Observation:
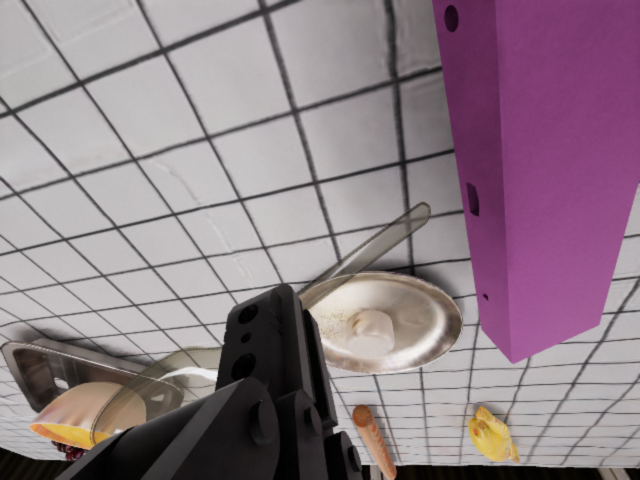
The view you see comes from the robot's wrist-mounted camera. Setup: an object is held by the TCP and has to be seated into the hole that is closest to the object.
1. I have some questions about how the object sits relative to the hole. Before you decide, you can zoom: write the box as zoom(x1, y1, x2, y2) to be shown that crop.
zoom(350, 120, 520, 290)
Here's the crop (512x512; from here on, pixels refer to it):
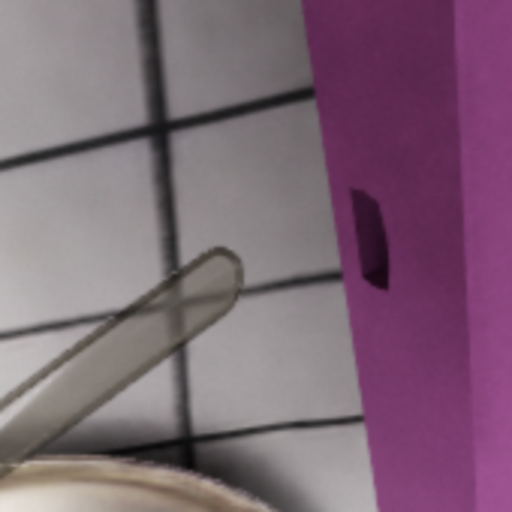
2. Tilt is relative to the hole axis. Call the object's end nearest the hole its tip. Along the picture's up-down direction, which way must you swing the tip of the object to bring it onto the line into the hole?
Downward
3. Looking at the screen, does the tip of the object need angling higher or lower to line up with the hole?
Lower
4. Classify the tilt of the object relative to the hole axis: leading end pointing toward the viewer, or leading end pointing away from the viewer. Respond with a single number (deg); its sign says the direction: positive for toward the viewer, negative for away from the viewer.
-11
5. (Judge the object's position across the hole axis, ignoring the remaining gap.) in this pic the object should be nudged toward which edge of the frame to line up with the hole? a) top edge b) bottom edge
b
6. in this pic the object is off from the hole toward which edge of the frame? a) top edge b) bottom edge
a
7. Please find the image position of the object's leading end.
[242, 264]
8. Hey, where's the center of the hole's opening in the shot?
[371, 242]
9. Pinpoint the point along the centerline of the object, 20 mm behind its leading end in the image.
[120, 353]
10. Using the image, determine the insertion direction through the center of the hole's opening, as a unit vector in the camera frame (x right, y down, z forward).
[0.89, -0.45, -0.06]
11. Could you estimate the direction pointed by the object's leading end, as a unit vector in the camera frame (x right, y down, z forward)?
[0.81, -0.56, 0.14]
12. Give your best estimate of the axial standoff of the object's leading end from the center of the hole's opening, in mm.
15.1
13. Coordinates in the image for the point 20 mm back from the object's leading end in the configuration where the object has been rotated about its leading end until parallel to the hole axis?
[100, 335]
